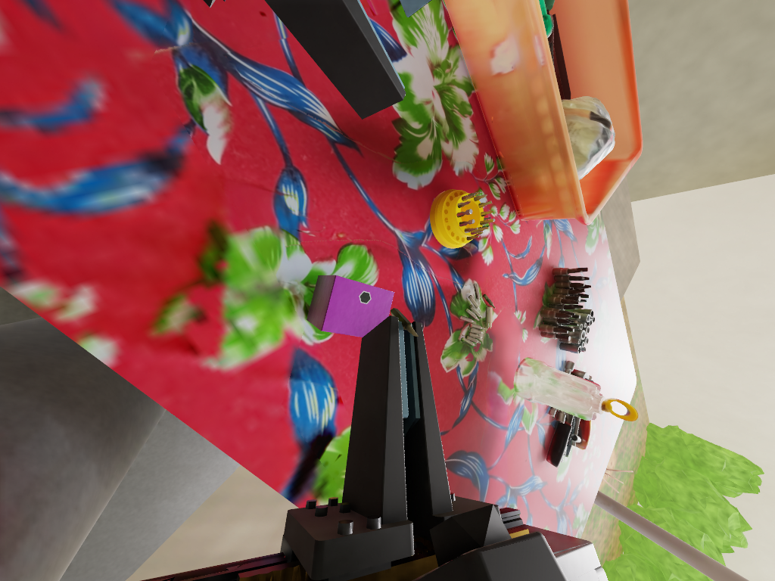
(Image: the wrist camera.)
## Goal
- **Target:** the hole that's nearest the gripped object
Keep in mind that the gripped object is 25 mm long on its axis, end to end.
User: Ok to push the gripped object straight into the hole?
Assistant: Not yet. Tilt the gripped object's rear end 18° up in the image and 6° farther from the camera, pivoting on its leading end. Shift the gripped object 4.1 mm up in the image and 2.2 mm closer to the camera. Then slide it straight in.

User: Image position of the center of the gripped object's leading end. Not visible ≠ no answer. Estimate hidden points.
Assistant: (394, 311)

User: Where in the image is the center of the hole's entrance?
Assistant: (365, 297)

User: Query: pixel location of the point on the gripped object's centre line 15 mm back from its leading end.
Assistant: (406, 324)

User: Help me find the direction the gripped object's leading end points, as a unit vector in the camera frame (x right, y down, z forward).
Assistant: [-0.33, -0.32, 0.89]

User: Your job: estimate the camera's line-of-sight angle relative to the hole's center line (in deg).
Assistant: 26

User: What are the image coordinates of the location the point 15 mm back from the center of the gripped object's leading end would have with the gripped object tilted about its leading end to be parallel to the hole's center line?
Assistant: (411, 315)

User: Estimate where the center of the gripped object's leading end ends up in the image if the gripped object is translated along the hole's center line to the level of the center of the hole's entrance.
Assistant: (367, 304)

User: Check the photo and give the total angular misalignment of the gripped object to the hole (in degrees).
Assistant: 19
